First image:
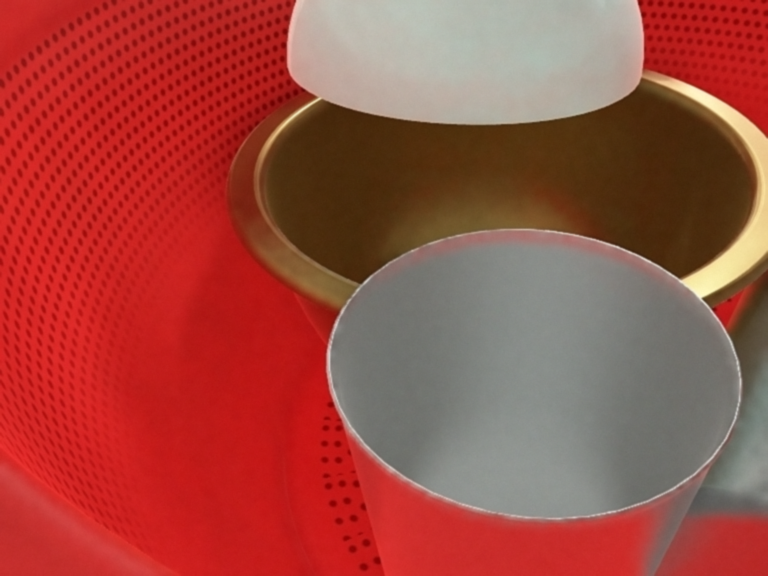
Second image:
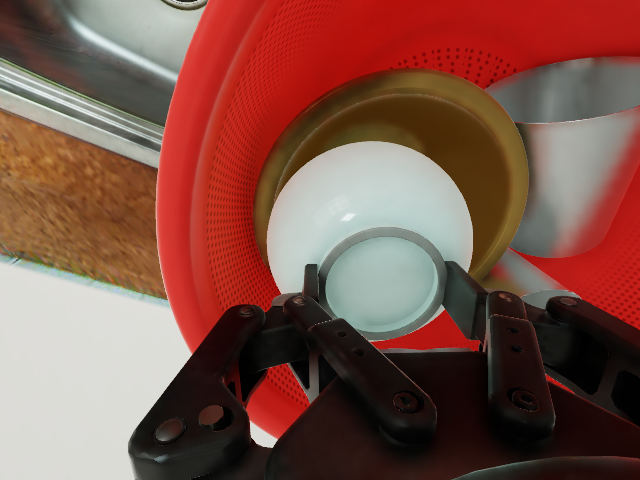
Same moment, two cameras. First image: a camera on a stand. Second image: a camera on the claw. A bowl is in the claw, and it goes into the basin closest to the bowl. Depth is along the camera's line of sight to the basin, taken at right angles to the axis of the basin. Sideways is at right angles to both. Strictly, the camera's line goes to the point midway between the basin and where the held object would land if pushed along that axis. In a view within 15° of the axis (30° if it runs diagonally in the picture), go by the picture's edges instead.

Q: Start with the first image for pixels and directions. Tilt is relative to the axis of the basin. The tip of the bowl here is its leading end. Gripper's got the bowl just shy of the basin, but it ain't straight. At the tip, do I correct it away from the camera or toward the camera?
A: Away
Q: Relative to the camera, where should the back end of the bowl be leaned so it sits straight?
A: Toward the camera
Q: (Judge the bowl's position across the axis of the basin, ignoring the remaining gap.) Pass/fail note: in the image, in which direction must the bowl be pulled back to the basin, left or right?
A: Right
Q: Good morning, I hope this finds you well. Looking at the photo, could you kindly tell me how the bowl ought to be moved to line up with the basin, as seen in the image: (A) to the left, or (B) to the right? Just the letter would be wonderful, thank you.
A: B
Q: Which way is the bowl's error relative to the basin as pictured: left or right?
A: Left
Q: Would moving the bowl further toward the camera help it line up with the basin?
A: Yes
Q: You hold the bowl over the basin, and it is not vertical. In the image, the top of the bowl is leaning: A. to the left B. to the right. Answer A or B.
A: B
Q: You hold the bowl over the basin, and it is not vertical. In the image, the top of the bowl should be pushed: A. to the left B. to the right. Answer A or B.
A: A
